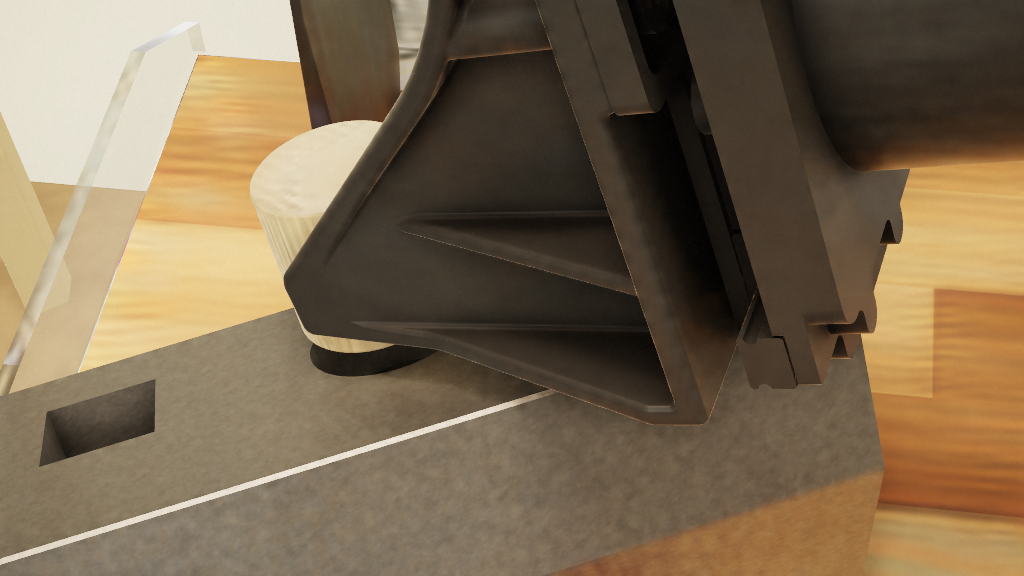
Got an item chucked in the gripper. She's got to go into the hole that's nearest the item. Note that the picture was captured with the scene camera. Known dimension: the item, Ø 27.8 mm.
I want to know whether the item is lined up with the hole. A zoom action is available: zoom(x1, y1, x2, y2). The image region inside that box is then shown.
zoom(220, 60, 540, 380)
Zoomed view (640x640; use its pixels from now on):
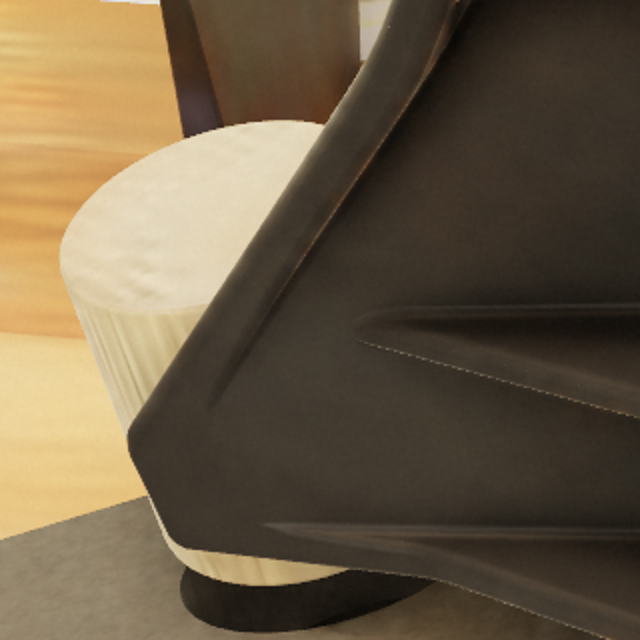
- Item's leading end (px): [314, 485]
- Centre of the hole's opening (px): [336, 547]
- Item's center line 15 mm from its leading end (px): [266, 350]
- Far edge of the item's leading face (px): [287, 402]
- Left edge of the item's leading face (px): [164, 536]
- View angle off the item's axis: 55°
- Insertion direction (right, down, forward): [0.24, 0.87, 0.43]
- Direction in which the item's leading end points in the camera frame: [0.23, 0.78, 0.58]
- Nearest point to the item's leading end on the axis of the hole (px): [319, 494]
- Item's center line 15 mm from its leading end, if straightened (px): [267, 335]
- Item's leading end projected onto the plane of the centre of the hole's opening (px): [331, 538]
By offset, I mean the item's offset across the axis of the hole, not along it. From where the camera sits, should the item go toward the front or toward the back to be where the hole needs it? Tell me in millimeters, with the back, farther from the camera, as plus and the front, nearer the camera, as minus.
-1.9 mm
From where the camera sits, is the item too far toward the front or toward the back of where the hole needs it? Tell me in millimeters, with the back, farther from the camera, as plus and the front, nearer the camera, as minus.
+1.9 mm
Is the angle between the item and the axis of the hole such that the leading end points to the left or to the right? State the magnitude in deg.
Right, 2°
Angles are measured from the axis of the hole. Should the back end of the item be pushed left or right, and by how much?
Right, 2°
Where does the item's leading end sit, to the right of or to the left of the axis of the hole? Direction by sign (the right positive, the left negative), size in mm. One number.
-0.2
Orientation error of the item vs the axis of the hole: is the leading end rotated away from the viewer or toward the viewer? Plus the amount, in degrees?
Away, 10°
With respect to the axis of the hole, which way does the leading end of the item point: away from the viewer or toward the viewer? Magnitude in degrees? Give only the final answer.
Away, 10°
